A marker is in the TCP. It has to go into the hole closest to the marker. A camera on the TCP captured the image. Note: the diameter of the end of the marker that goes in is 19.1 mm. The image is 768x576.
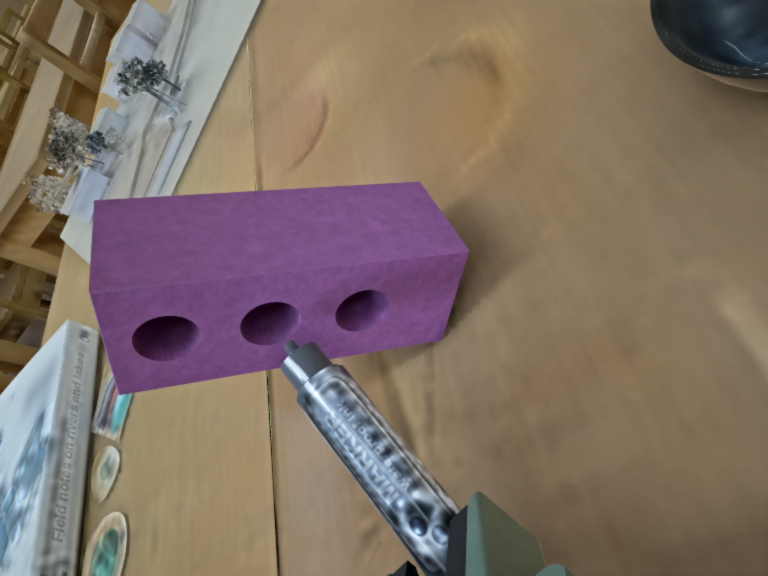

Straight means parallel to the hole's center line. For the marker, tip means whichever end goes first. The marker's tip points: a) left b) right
a
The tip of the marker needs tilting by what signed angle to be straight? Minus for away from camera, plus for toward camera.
-16°
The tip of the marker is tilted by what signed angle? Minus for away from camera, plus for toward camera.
+16°
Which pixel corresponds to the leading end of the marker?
(286, 341)
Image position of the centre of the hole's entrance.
(270, 324)
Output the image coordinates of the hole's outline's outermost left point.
(240, 332)
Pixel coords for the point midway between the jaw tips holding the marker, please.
(456, 569)
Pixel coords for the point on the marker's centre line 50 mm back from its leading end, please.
(379, 459)
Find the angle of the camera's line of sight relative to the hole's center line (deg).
47 degrees
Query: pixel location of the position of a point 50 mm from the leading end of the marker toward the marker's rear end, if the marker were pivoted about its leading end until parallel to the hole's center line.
(324, 471)
